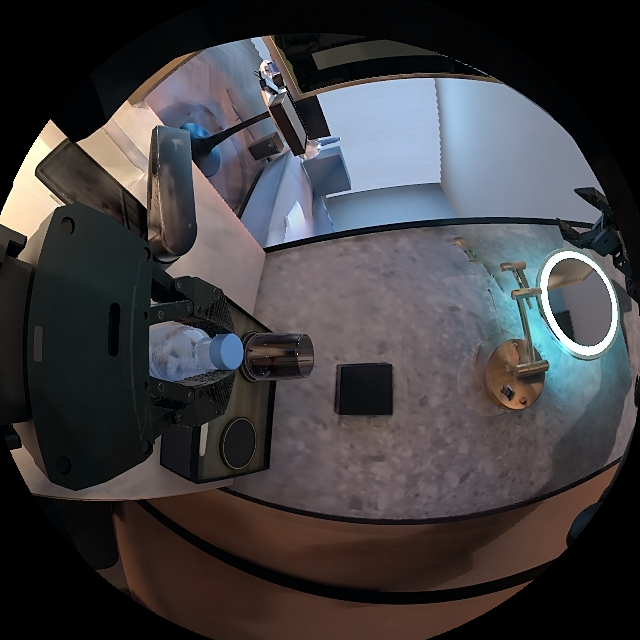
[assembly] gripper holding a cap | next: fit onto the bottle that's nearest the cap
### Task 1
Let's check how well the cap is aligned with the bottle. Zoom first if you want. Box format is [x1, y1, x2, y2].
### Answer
[150, 310, 250, 410]
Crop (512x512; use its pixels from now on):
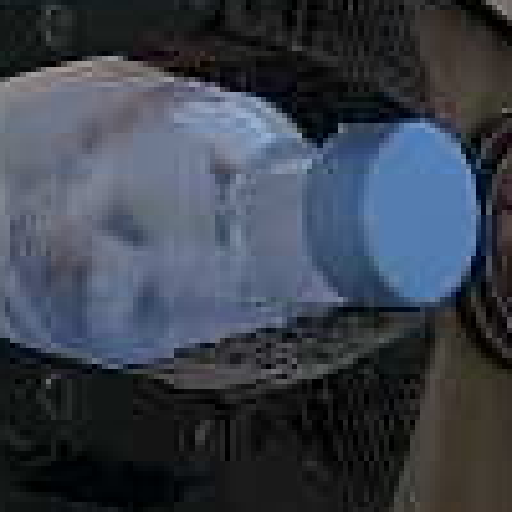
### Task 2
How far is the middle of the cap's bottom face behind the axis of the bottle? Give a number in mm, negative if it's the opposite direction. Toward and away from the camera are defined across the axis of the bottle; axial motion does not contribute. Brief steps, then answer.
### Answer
Leading end at (364, 214), bottle at (337, 229)
Gap along the axis ≈ 6.6 mm
Pushed straight on, it lands at (337, 215)
Its miss has a component of 0.5 px away from the viewer
Scale that way ≈ 3.97 px/mm
Offset = 0.5 / 3.97 = 0.1 mm
Final answer: 0.1
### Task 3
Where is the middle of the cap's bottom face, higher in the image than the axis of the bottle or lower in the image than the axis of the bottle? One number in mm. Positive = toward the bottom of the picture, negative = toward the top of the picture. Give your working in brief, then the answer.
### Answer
Leading end at (364, 214), bottle at (337, 229)
Gap along the axis ≈ 6.6 mm
Pushed straight on, it lands at (337, 215)
Its miss has a component of 14.5 px toward the top of the picture
Scale that way ≈ 5.85 px/mm
Offset = 14.5 / 5.85 = 2.5 mm
Final answer: -2.5
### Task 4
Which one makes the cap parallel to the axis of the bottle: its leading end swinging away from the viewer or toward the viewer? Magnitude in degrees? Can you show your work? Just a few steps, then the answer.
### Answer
If it were straight, the cap would be seen about 47° from end-on
It's seen about 47° from end-on
Its rear end leans 47 - 47 = 0°
Final answer: 0°
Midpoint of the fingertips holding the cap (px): (406, 214)
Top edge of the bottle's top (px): (335, 155)
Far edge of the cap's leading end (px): (421, 214)
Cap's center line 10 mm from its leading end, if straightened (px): (408, 214)
